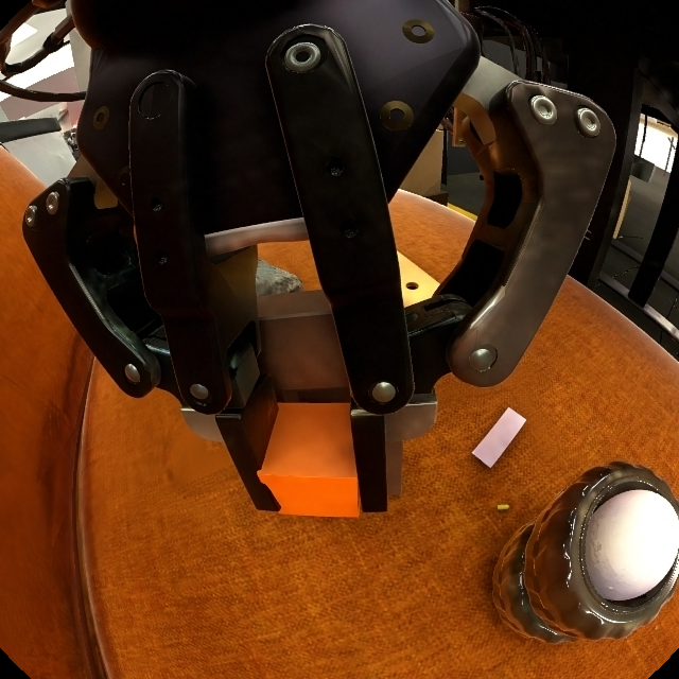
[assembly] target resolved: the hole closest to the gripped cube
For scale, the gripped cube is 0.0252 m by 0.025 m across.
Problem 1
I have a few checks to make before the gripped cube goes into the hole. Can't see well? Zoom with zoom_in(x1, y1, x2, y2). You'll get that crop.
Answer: zoom_in(180, 300, 420, 540)
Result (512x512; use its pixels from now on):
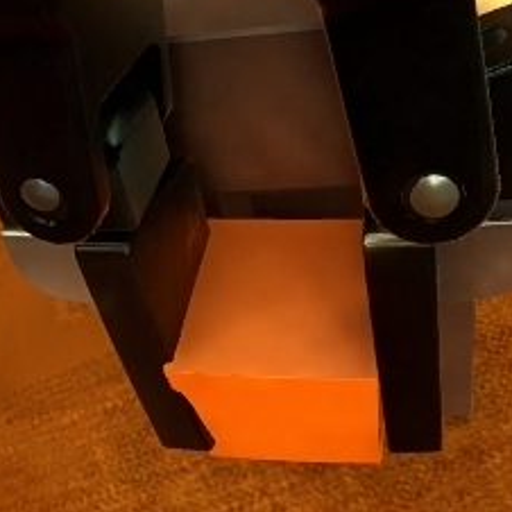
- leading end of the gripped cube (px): (299, 275)
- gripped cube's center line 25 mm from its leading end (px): (281, 422)
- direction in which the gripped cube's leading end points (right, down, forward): [0.05, -0.57, 0.82]
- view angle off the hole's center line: 42°
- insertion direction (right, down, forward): [0.07, -0.44, 0.89]
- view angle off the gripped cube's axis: 52°
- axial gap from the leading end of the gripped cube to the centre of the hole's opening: 2.1 mm
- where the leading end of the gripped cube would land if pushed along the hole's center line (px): (300, 266)

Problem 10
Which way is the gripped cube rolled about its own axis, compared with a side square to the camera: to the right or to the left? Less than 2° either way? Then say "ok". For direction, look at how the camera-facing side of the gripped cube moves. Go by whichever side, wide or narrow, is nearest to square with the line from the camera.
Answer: left

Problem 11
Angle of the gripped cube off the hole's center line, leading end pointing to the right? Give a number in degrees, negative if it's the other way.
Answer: -2

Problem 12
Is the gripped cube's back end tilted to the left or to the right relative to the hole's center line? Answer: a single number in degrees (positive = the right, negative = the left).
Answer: 2

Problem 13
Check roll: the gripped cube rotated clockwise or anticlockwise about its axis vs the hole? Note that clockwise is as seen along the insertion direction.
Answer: clockwise

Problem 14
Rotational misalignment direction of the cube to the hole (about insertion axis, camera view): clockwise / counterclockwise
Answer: clockwise

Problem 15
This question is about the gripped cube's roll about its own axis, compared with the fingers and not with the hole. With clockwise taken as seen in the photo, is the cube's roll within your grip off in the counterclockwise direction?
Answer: No

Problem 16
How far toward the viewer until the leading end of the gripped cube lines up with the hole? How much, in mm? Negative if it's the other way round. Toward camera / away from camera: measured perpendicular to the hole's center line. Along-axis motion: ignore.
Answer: 1.0

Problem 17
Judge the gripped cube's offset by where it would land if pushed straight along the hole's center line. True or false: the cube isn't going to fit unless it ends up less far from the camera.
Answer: True

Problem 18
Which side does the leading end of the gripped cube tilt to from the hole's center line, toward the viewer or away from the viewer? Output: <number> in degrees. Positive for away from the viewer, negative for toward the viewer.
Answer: -8

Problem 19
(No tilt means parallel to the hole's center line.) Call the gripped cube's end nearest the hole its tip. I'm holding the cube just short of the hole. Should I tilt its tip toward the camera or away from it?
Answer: Away from the camera.
